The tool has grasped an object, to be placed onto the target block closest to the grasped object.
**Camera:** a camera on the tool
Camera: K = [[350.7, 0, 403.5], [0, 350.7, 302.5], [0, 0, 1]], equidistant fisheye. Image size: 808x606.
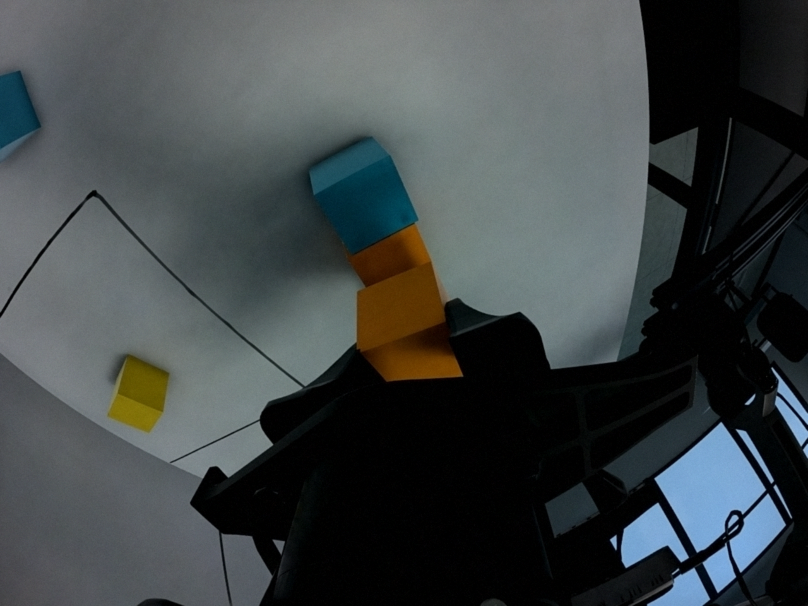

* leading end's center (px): (409, 302)
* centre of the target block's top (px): (395, 267)
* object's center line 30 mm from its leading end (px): (415, 347)
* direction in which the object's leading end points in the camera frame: [-0.09, -0.68, 0.73]

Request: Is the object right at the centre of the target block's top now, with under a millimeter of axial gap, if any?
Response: no
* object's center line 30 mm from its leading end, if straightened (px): (428, 344)
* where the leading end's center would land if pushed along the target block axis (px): (396, 276)

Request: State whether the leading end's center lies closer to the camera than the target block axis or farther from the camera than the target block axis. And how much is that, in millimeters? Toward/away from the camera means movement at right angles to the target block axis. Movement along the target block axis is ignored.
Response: farther, 6.5 mm

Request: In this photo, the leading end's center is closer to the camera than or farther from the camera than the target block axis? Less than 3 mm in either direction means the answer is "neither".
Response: farther

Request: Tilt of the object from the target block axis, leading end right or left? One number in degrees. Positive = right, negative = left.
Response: 11

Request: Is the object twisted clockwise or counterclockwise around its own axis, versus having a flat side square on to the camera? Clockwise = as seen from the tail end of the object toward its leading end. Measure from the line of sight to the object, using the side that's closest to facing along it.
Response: counterclockwise
